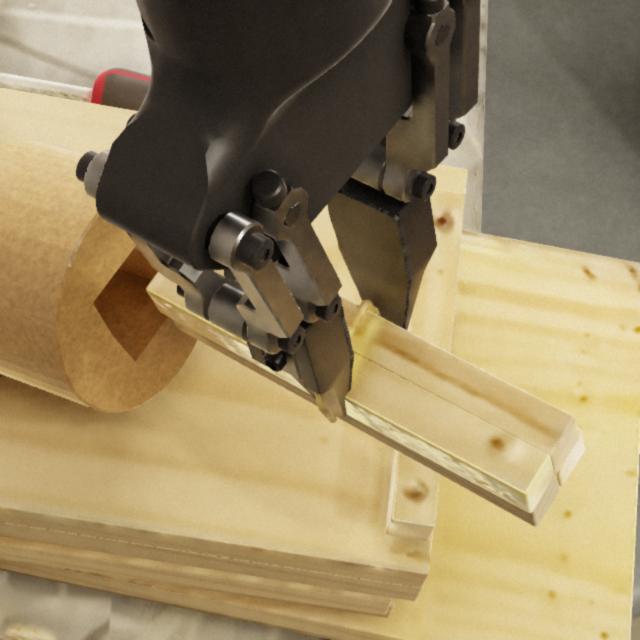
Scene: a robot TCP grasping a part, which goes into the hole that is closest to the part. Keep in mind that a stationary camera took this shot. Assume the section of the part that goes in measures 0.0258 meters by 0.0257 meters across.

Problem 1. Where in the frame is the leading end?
(185, 272)

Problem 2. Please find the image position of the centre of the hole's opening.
(141, 296)

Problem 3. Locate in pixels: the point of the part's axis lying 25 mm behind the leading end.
(261, 313)

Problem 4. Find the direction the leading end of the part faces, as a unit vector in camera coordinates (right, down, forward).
[-0.81, -0.43, 0.40]

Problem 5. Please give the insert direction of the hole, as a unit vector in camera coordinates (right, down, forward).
[-0.82, -0.25, 0.52]

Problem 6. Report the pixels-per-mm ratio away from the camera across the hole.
2.3

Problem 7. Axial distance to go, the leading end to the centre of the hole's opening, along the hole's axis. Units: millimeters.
7.6 mm

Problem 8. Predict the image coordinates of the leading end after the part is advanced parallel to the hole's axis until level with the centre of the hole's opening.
(163, 265)

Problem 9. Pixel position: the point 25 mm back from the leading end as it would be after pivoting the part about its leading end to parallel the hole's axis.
(261, 295)

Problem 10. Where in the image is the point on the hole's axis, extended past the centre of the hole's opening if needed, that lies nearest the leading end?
(163, 303)

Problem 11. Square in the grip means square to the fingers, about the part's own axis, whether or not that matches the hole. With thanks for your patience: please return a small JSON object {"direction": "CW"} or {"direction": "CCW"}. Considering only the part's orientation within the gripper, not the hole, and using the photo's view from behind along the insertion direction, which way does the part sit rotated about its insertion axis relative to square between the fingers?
{"direction": "CCW"}

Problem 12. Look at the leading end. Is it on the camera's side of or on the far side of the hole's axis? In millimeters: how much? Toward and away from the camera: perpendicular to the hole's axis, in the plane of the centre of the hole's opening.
5.2 mm to the far side

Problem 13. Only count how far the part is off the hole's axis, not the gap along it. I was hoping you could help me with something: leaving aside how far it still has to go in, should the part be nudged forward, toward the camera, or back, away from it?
forward

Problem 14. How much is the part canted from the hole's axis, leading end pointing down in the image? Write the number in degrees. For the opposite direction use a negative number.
-10

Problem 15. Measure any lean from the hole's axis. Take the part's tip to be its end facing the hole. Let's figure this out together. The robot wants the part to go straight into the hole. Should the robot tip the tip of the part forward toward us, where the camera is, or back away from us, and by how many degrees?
Back away from us, 7 degrees.

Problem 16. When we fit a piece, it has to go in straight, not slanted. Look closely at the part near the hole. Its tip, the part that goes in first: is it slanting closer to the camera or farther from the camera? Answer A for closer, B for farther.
A

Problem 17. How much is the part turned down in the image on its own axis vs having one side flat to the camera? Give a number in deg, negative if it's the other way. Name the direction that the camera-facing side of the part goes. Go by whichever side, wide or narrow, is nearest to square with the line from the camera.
-16

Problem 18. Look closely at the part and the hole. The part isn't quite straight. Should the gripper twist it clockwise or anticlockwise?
clockwise

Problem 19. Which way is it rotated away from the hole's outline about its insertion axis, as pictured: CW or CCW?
CCW
